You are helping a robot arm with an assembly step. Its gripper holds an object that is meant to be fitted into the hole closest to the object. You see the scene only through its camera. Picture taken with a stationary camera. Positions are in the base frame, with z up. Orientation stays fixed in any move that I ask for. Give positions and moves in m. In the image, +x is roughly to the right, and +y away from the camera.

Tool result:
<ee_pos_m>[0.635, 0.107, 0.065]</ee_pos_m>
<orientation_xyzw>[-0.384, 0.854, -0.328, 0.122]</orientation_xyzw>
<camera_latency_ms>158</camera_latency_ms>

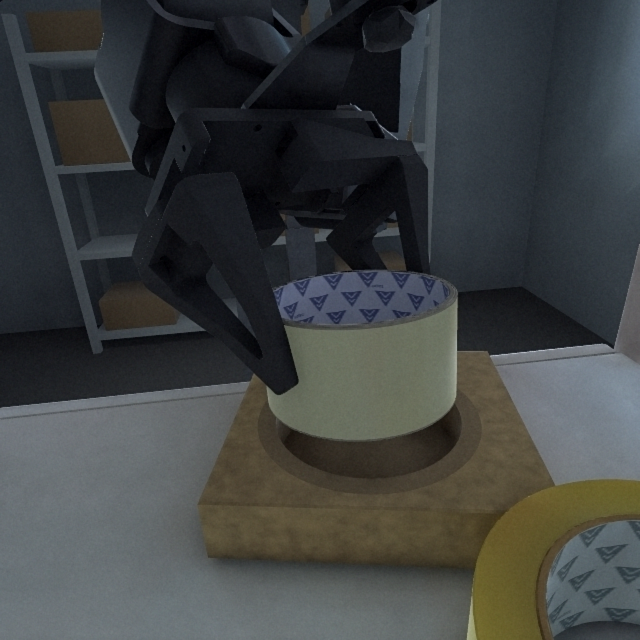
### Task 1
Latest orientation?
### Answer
[-0.384, 0.854, -0.328, 0.122]

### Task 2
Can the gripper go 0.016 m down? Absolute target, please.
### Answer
[0.635, 0.107, 0.049]
